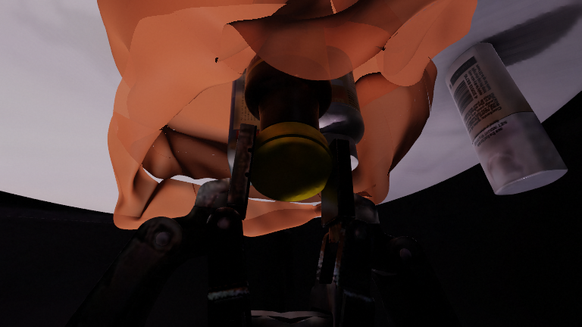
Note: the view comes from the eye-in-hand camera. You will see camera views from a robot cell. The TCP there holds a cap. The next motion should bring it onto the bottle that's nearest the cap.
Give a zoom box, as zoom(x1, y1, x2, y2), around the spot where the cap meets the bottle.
zoom(230, 100, 360, 230)
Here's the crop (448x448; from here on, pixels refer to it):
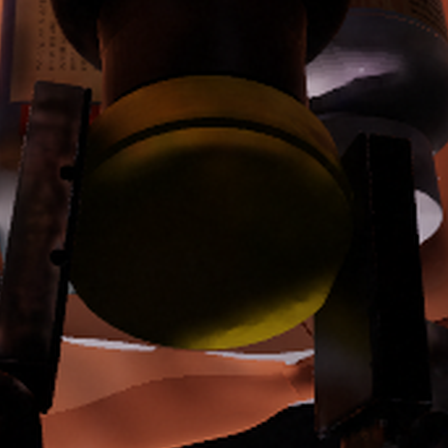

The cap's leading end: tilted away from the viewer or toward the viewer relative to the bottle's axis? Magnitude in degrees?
20.9° away

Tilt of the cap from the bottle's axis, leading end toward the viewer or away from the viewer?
away
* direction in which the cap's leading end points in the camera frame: [-0.05, -0.67, 0.74]
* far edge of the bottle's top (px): (207,185)
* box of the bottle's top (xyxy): [100, 69, 310, 184]
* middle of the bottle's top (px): (205,133)
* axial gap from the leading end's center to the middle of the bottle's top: 9.9 mm
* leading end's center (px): (204,192)
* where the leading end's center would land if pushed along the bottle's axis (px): (203,134)
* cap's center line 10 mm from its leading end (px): (207,239)
